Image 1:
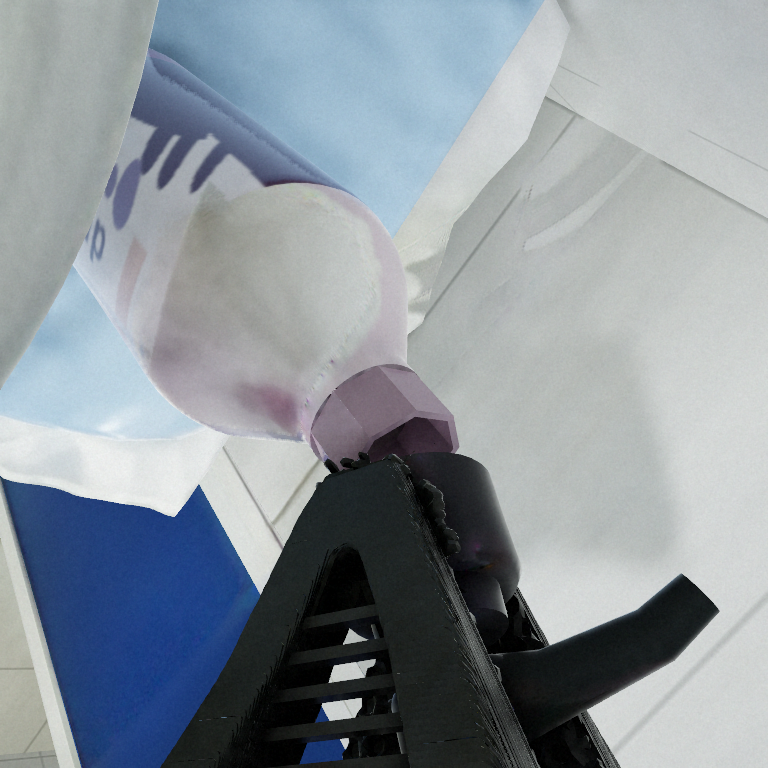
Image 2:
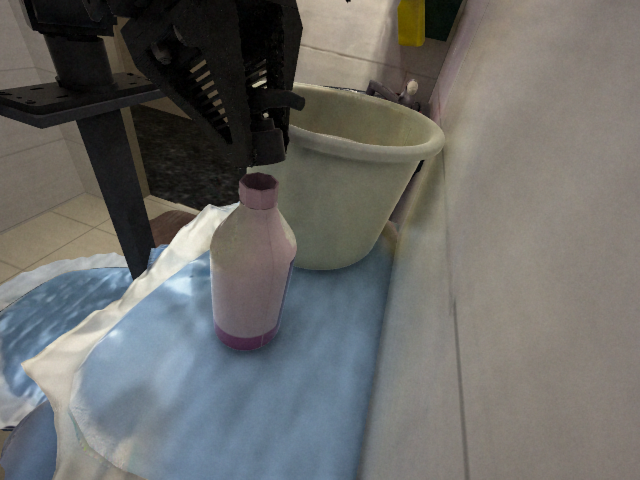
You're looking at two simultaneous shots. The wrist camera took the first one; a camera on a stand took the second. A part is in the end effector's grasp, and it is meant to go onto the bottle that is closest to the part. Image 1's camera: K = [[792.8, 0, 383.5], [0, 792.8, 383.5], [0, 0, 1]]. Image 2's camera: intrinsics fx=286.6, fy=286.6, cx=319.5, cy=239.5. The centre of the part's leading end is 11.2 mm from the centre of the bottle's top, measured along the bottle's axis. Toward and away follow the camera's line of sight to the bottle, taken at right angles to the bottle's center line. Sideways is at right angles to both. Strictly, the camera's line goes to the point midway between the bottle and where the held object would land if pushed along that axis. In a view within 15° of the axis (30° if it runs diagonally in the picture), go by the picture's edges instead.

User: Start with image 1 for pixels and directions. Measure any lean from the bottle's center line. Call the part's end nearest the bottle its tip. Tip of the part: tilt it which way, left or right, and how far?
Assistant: 18° to the left
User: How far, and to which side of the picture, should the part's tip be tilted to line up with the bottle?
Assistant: 18° to the left
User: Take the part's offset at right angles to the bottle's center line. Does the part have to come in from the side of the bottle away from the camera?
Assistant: No
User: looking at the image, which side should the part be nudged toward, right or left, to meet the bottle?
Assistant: right
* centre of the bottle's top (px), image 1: (404, 462)
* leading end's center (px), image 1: (406, 505)
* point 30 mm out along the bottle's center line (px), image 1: (498, 580)
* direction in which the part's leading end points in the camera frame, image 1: [-0.22, -0.74, 0.63]
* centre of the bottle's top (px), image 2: (259, 181)
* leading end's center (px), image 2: (262, 161)
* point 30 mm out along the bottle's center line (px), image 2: (261, 136)
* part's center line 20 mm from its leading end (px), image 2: (257, 128)
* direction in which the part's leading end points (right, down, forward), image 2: [0.07, 0.88, 0.46]
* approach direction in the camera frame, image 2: [-0.17, 0.76, 0.63]
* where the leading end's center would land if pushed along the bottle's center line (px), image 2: (261, 176)
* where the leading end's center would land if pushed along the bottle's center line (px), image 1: (374, 463)
